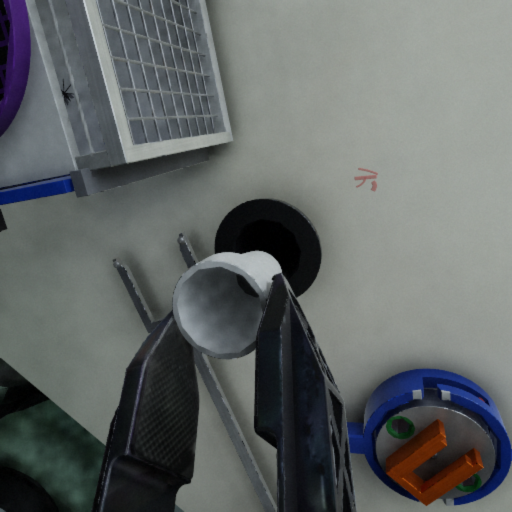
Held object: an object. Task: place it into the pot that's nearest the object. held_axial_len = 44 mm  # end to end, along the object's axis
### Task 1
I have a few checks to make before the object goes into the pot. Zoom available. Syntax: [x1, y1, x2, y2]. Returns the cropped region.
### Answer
[220, 200, 380, 360]
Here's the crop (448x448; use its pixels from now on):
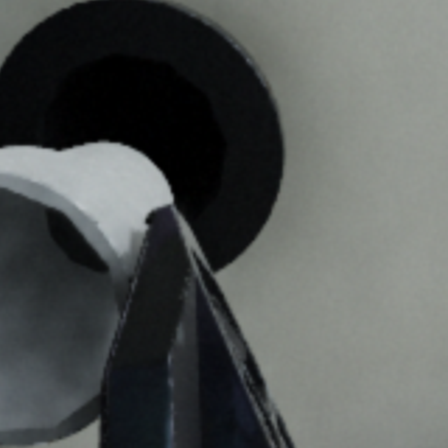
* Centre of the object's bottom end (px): (108, 208)
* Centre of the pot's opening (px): (128, 149)
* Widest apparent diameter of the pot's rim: 188 px
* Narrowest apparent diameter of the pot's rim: 172 px
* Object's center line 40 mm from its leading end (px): (9, 299)
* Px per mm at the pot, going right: 6.0
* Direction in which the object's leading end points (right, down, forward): [0.29, -0.22, 0.93]
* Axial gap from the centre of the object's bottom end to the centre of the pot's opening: 22 mm
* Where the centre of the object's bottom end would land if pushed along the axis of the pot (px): (144, 162)
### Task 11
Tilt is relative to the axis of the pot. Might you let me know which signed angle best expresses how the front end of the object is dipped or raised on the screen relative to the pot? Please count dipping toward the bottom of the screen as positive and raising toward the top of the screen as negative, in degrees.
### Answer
+4.7°
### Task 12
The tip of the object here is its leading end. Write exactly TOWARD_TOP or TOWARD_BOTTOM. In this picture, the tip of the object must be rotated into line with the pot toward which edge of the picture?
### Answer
TOWARD_TOP
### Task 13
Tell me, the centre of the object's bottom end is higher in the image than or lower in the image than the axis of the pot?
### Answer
Lower
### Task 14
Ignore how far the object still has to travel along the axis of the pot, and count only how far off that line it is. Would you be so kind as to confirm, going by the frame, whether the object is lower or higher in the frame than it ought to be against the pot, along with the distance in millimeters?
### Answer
Lower, 2 mm
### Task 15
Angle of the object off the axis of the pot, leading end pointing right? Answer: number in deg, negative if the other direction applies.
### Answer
1.3
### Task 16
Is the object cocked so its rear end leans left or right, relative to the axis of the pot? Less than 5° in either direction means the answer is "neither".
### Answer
neither
